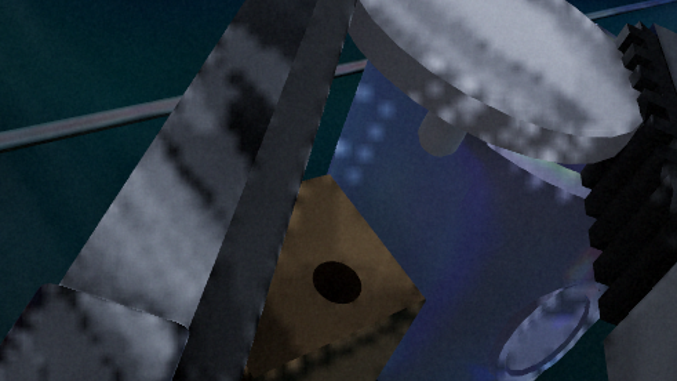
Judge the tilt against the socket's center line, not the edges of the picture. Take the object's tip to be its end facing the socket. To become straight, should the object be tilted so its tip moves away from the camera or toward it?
It should be tilted so its tip moves away from the camera.
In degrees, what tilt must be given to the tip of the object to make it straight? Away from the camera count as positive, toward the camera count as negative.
+2°
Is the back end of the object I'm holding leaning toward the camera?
No.
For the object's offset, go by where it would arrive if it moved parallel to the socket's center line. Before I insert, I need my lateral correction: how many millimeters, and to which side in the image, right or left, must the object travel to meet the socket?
2.2 mm, left
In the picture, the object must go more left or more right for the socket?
More left
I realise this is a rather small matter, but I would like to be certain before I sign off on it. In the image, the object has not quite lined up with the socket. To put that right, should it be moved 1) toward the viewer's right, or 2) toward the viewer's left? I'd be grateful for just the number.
2
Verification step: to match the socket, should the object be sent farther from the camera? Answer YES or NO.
YES
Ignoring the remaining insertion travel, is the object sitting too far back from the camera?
No.
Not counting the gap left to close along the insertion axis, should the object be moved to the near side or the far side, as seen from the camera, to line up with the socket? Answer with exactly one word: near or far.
far
